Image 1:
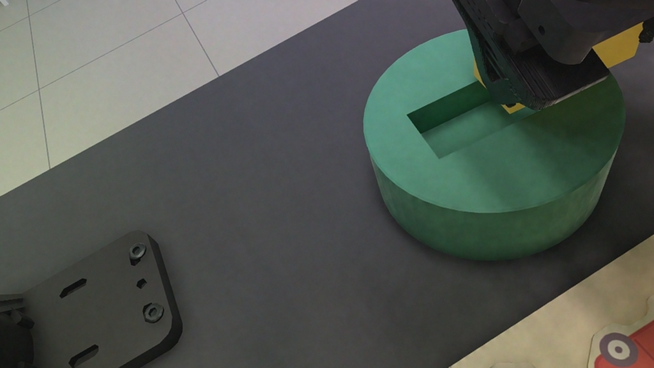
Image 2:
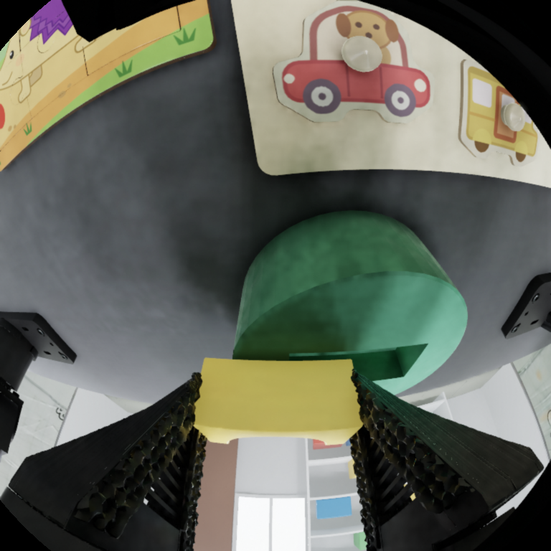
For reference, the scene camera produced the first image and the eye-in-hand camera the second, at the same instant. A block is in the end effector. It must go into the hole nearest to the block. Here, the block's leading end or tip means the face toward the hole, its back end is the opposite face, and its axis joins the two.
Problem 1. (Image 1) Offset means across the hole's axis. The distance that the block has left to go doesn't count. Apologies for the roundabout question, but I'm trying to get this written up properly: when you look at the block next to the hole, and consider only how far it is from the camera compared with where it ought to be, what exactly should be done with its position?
Move it closer to the camera
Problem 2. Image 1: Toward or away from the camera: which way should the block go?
Toward the camera
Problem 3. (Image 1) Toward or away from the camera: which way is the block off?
Away from the camera
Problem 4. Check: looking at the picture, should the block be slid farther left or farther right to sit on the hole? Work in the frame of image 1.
Farther left
